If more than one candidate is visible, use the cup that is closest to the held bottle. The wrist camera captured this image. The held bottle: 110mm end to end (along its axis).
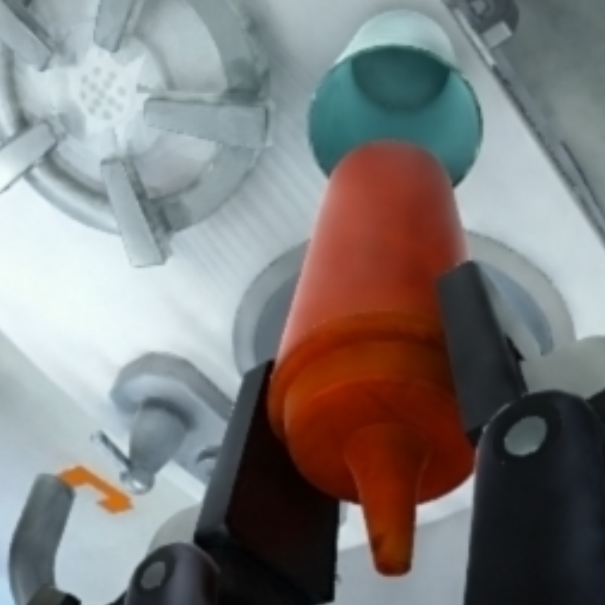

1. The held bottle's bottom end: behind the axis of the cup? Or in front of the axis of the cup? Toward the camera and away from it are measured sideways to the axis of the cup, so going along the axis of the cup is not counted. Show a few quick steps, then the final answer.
Leading end at (389, 199), cup at (394, 131)
Gap along the axis ≈ 6.1 mm
Pushed straight in, it lands at (390, 188)
Its miss has a component of 57.3 px away from the viewer
Scale that way ≈ 3.36 px/mm
Offset = 57.3 / 3.36 = 17.1 mm
So: behind
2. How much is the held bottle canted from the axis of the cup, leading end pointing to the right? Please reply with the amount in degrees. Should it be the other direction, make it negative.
-1
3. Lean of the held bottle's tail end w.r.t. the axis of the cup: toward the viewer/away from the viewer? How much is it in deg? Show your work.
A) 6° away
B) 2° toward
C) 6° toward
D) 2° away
Leading end at (389, 199)
50 mm back along its center line: (388, 297)
If it were straight, that would be at (379, 319)
The difference has a component of 21.2 px toward the viewer
At about 3.96 px/mm, that's 21.2 / 3.96 = 5.4 mm
Its tail end leans asin(5.4 / 50) = 6° that way, so its leading end points away from the viewer
So: C
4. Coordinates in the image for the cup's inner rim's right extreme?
(478, 139)
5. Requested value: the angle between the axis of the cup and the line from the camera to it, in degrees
22°
